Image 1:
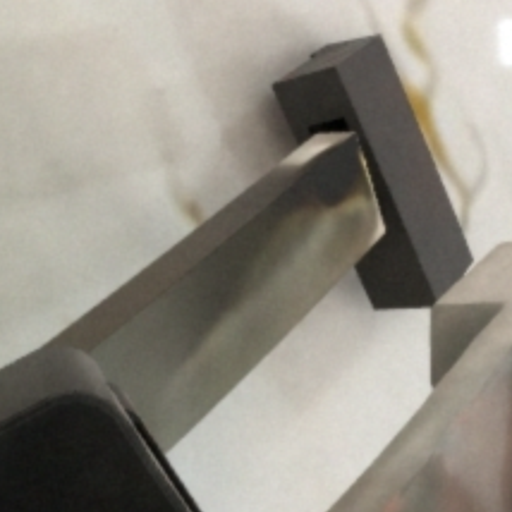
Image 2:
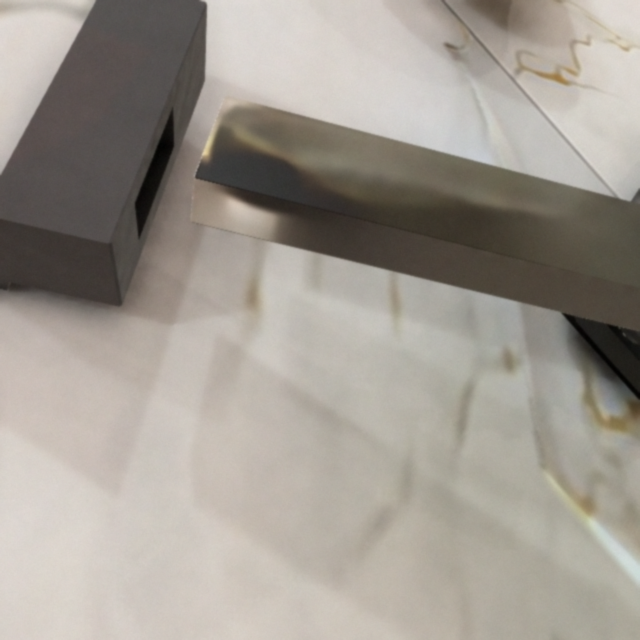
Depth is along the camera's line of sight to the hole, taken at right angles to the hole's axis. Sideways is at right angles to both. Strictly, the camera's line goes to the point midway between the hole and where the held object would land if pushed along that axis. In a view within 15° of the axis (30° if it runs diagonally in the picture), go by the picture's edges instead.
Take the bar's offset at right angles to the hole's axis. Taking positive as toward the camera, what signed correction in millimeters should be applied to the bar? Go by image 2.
-10 mm
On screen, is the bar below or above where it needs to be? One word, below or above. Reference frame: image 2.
above
